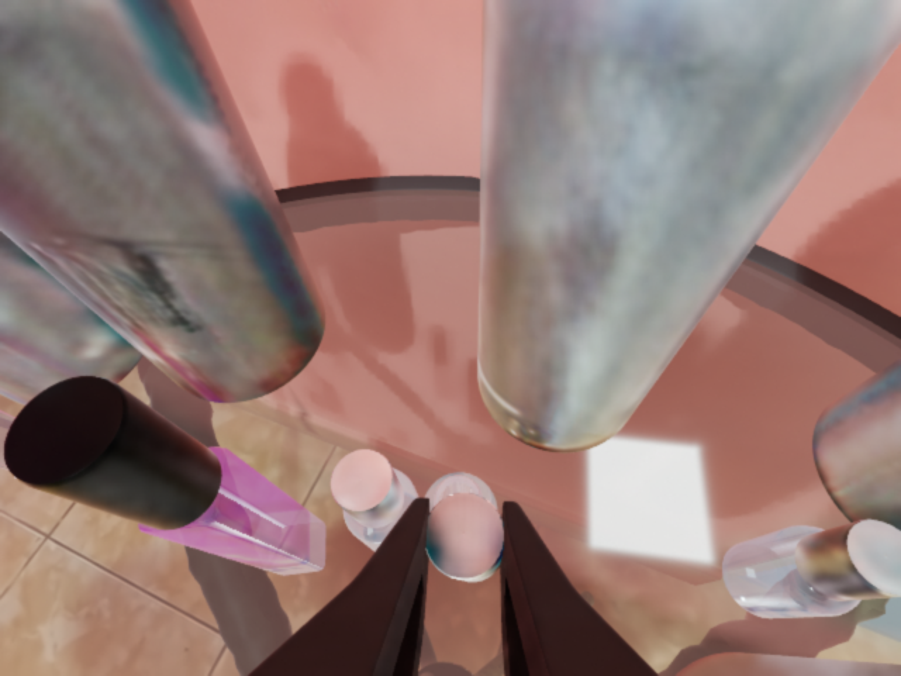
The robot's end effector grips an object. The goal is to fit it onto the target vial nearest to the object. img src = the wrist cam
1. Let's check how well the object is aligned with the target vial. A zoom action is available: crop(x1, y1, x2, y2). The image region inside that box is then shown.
crop(300, 416, 560, 676)
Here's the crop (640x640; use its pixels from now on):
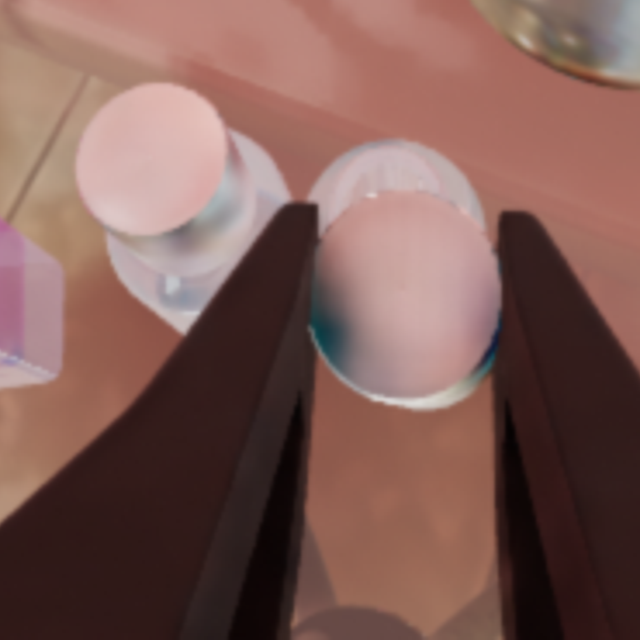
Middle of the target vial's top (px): (388, 200)
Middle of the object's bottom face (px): (422, 315)
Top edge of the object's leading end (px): (420, 227)
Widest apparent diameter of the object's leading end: 181 px
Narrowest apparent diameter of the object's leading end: 166 px
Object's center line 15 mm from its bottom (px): (409, 300)
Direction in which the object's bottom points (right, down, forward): [0.11, 0.46, 0.88]
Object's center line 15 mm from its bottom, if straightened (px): (421, 290)
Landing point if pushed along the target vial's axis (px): (423, 330)
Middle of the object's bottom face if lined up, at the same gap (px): (385, 177)
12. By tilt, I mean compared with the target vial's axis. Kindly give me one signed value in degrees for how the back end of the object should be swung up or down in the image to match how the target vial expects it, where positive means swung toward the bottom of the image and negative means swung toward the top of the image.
-3°
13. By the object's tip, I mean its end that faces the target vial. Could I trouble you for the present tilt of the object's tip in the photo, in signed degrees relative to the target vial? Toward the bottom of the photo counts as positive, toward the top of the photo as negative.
-3°
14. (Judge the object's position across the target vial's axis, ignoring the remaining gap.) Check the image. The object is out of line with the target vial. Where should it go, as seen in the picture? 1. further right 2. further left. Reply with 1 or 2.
2
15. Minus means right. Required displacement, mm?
3.6 mm
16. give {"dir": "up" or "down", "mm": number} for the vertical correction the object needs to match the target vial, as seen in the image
{"dir": "up", "mm": 13.5}
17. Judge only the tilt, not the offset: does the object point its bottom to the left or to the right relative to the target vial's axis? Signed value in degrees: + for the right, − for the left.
4
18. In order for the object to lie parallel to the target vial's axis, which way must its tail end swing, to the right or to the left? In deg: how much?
4 deg right
